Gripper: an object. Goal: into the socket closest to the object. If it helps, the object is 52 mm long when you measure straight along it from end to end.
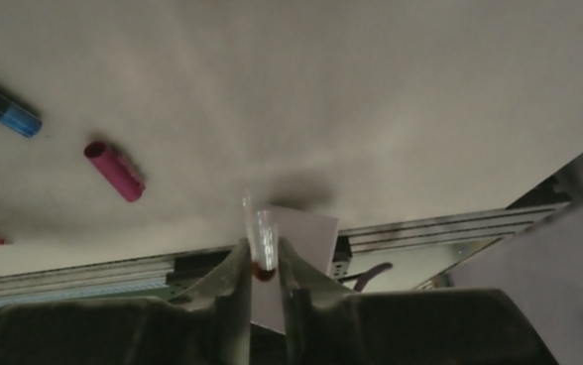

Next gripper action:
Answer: Swing the object's tail end 9° left and 16° down in the image, pivoting on its leading end. Move the object 9.1 mm left and 2.1 mm up in the image. Then slide it straight in.
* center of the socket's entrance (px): (262, 270)
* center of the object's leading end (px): (265, 260)
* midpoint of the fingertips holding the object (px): (263, 237)
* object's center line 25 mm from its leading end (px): (262, 233)
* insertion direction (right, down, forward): [0.22, 0.45, 0.87]
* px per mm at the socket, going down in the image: 1.5
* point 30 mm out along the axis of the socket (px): (250, 258)
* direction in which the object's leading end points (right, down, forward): [0.05, 0.68, 0.73]
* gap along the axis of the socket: 31.7 mm
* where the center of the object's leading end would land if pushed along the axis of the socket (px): (275, 272)
